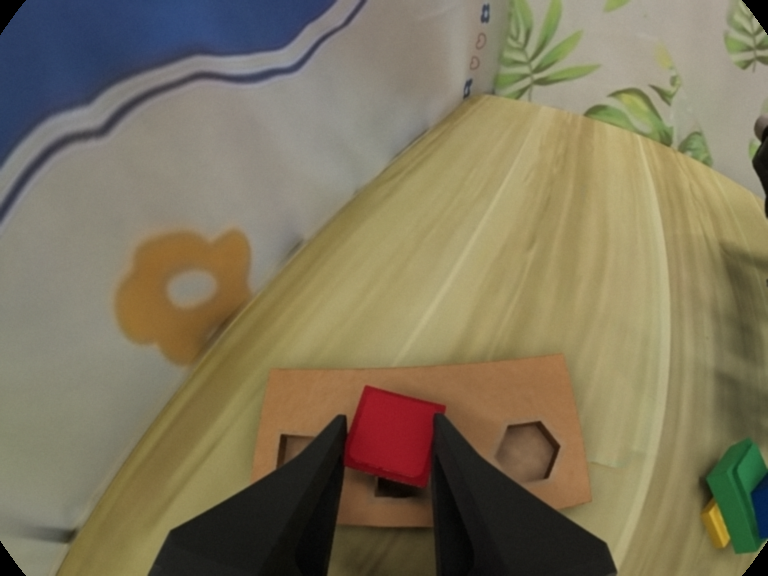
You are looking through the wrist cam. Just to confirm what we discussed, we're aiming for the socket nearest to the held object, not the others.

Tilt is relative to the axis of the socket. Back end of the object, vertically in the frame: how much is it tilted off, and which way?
3°, down

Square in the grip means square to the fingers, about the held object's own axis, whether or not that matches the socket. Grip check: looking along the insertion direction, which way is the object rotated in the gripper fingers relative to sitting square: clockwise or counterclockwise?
Clockwise

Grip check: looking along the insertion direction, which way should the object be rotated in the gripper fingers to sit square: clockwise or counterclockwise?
Counterclockwise

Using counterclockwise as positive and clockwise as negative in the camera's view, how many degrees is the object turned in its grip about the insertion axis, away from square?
-13°

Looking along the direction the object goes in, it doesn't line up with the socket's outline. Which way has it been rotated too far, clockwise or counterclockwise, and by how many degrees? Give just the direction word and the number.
clockwise 15

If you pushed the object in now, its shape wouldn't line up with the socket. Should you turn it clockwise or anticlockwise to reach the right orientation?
Turn it anticlockwise.

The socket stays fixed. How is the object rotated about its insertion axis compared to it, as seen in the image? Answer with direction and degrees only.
clockwise 15 degrees

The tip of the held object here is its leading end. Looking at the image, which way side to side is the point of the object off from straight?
Left

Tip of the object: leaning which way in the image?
Left

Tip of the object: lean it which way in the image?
Right

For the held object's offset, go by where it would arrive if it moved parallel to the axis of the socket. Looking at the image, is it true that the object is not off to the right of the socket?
Yes

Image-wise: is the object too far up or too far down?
Too far up

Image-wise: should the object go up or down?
Down

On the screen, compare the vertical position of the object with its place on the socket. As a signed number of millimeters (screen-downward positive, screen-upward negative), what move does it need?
+6.0 mm
